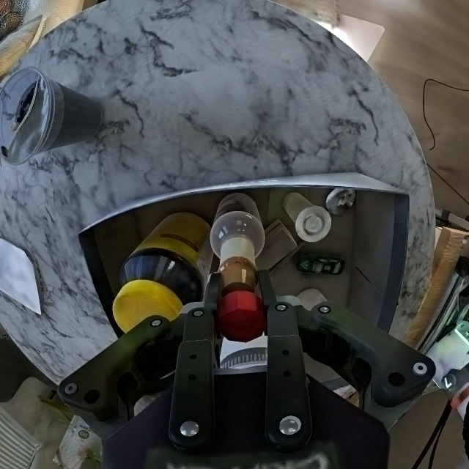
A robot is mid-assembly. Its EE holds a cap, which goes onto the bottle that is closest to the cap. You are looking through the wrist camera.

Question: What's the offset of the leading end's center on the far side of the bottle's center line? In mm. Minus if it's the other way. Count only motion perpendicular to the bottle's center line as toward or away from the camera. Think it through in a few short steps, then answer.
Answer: Leading end at (241, 308), bottle at (237, 295)
Gap along the axis ≈ 8.1 mm
Pushed straight on, it lands at (241, 299)
Its miss has a component of 3.6 px to the far side
Scale that way ≈ 1.44 px/mm
Offset = 3.6 / 1.44 = 2.5 mm
Final answer: +2.5
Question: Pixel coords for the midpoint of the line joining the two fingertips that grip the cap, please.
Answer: (240, 285)
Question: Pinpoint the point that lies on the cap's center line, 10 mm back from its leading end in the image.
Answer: (241, 320)
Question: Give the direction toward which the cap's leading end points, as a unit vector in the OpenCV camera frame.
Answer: [0.01, -0.37, 0.93]
